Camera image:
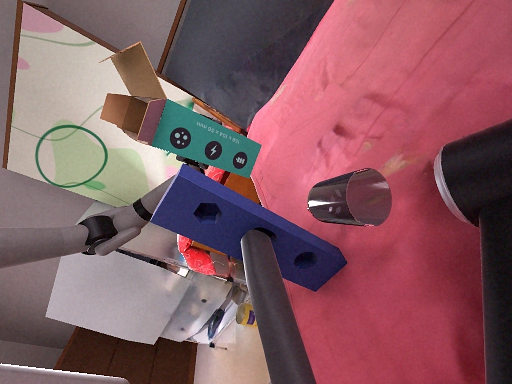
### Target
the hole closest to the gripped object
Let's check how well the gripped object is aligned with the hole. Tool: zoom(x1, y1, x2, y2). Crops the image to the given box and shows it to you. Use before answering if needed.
zoom(190, 200, 340, 350)
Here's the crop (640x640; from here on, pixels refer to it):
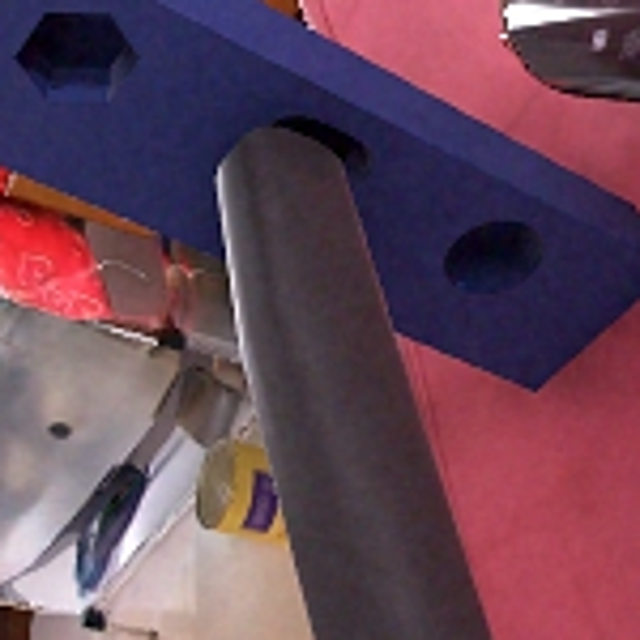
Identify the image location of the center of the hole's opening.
[305, 167]
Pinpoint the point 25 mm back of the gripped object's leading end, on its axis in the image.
[298, 258]
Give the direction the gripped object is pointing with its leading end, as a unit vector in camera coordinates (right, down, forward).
[-0.14, -0.44, 0.89]
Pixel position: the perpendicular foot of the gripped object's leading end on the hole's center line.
[308, 179]
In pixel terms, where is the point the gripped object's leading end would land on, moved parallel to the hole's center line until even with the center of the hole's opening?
[277, 161]
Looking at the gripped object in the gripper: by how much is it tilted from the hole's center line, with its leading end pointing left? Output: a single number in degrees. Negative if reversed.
+2
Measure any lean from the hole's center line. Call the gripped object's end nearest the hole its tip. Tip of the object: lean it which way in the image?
Right
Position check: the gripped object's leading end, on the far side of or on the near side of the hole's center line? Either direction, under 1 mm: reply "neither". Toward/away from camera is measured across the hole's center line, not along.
near side
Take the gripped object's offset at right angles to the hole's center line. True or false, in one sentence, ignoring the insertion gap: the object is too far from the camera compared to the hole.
False, it is not too far from the camera.
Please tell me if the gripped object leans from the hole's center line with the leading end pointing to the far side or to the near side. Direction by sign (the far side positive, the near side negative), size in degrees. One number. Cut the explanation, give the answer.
+3
